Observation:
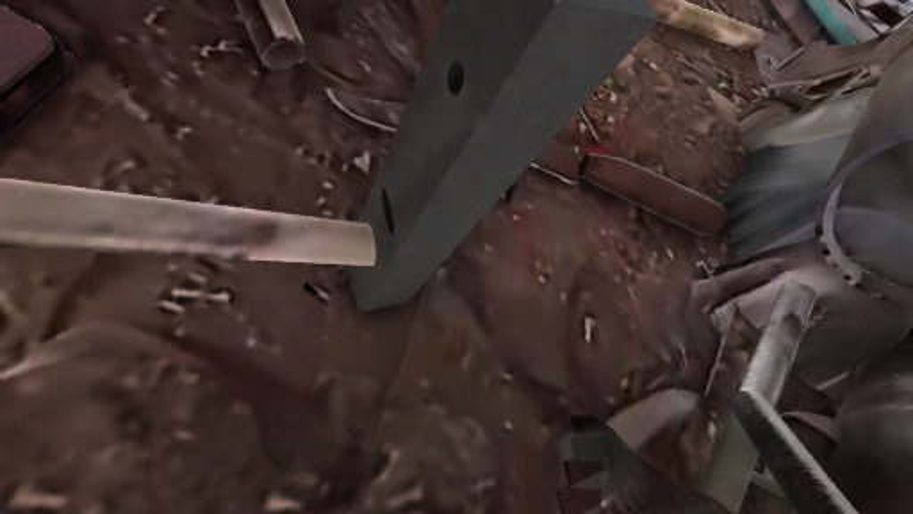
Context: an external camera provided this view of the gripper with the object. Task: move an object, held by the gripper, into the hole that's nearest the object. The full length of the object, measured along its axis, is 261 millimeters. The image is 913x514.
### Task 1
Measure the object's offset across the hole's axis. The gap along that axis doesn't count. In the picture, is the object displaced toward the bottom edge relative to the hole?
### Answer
Yes
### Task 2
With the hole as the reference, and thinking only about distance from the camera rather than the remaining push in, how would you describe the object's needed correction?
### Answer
Further from the camera
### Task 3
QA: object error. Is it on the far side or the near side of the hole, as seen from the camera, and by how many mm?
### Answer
Near side, 5 mm
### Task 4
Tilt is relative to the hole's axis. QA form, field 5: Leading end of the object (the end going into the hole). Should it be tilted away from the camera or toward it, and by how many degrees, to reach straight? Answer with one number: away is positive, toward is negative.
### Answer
-14°
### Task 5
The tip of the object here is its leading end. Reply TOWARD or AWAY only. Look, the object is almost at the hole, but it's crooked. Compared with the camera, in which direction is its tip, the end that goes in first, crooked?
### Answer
AWAY
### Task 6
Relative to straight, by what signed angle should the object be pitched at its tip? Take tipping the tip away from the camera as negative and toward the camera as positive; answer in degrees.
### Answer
+14°
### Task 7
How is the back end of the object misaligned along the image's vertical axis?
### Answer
Tilted up
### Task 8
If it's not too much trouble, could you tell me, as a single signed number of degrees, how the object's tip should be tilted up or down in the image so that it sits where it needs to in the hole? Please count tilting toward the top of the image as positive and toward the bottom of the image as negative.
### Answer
+12°
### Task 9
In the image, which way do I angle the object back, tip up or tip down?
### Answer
Tip up
